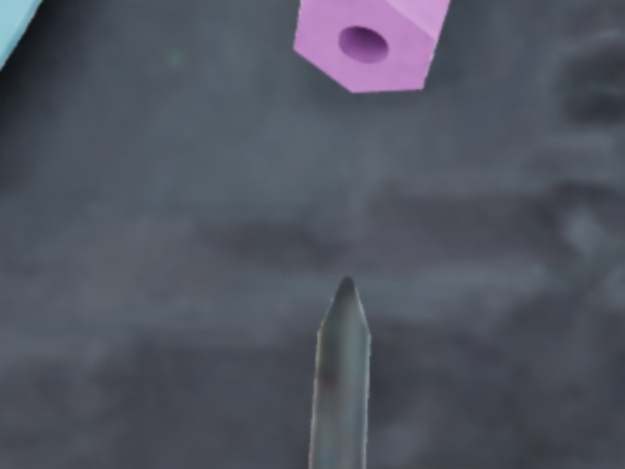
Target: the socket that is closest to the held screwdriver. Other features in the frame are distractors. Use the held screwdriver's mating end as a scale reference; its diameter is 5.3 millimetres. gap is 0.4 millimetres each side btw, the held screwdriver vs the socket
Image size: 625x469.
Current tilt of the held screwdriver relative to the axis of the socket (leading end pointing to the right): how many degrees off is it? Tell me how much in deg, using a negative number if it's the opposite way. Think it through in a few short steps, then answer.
Leading end at [347, 280]
20 mm back along its center line: [338, 446]
If it were straight, that would be at [293, 450]
The difference has a component of 40.5 px to the right
At about 10.26 px/mm, that's 40.5 / 10.26 = 3.9 mm
Its rear end leans asin(3.9 / 20) = 11° that way, so its leading end points to the left
So: -11
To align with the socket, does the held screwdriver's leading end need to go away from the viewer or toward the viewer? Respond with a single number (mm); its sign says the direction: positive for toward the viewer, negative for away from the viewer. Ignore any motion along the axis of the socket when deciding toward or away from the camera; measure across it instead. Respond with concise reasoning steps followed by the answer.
Leading end at [347, 280], socket at [363, 45]
Gap along the axis ≈ 28.9 mm
Pushed straight in, it lands at [412, 76]
Its miss has a component of 13.4 px away from the viewer
Scale that way ≈ 5.5 px/mm
Offset = 13.4 / 5.5 = 2.4 mm
So: 2.4
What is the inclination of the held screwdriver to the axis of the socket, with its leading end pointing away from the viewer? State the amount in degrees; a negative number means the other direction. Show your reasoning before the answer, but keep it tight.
If it were straight, the held screwdriver would be seen about 61° from end-on
It's seen about 53° from end-on
Its rear end leans 61 - 53 = 8° toward the viewer, so its leading end points away from the viewer
So: 8
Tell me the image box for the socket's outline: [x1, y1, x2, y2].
[337, 26, 389, 63]
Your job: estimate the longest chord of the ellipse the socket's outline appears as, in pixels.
54
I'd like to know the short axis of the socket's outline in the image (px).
34
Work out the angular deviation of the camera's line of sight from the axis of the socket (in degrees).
50
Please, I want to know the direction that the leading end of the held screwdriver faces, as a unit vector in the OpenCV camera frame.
[0.04, -0.80, 0.61]
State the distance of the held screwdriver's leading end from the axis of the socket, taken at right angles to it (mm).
7.0
